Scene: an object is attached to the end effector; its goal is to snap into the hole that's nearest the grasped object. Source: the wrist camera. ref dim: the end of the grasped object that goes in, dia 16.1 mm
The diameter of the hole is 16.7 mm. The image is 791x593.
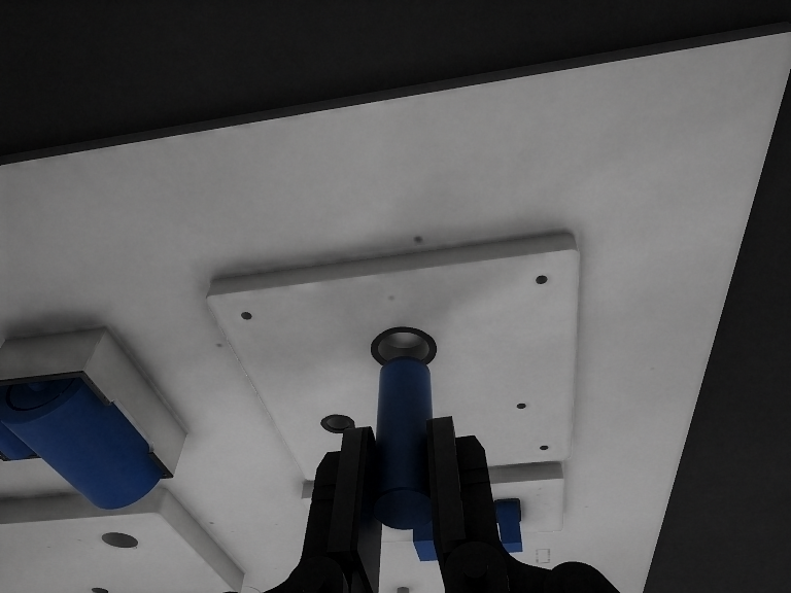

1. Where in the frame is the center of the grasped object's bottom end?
[405, 375]
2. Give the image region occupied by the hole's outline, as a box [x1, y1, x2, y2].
[378, 332, 429, 366]
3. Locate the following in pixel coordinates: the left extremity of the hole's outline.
[377, 349]
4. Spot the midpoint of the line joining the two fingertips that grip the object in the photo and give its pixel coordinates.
[404, 466]
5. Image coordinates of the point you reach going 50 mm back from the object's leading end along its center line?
[403, 509]
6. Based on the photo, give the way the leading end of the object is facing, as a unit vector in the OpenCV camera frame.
[0.02, -0.54, 0.84]
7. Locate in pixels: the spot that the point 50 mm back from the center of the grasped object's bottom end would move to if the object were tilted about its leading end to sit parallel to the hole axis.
[404, 530]
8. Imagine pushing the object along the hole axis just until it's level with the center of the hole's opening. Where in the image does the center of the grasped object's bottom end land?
[405, 348]
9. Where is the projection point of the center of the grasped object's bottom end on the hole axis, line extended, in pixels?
[403, 375]
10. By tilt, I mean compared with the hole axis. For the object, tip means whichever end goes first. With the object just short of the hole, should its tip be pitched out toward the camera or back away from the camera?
Out toward the camera
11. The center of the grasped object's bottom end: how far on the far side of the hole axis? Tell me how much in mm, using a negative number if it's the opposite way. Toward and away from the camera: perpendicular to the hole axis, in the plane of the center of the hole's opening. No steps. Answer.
-0.5
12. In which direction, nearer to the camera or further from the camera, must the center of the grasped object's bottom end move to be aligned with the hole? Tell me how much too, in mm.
further, 0.5 mm
